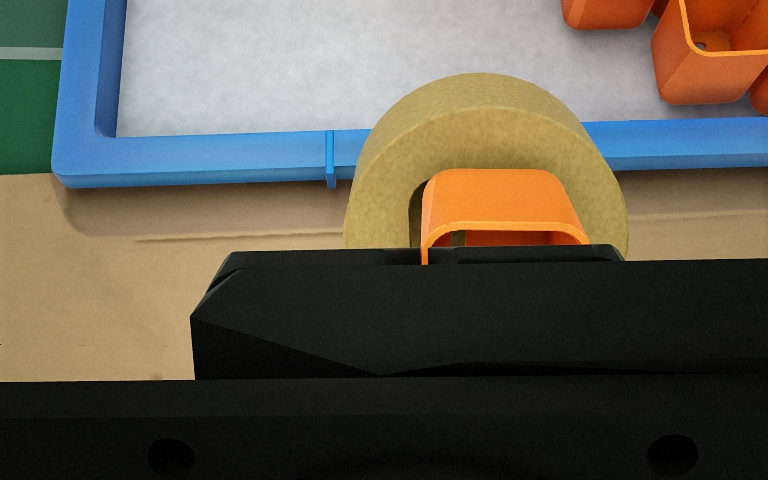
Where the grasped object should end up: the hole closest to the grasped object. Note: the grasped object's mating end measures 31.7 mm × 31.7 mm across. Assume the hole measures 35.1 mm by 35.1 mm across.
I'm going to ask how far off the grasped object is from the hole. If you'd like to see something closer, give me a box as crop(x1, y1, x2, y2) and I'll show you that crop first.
crop(350, 110, 690, 450)
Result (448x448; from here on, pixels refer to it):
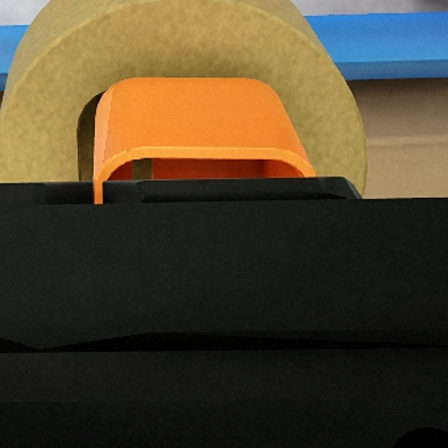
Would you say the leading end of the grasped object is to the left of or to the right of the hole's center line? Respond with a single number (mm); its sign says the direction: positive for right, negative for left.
2
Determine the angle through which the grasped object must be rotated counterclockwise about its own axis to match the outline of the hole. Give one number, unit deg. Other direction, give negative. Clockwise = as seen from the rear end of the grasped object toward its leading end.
2
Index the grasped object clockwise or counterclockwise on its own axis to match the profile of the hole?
Counterclockwise
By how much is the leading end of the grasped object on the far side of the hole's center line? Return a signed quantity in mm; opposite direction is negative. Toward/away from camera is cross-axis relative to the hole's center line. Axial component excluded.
-5
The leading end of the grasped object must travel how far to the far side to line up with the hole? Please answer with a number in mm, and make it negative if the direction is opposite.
5
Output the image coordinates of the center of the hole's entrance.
(177, 179)
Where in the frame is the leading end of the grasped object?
(186, 161)
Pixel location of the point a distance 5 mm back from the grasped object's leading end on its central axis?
(188, 172)
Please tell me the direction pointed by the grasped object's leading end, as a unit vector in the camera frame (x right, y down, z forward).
[0.05, -0.38, 0.93]
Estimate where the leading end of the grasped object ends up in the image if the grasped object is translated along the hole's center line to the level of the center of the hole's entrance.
(184, 152)
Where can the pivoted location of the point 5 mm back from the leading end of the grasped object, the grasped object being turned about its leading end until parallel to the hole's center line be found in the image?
(188, 173)
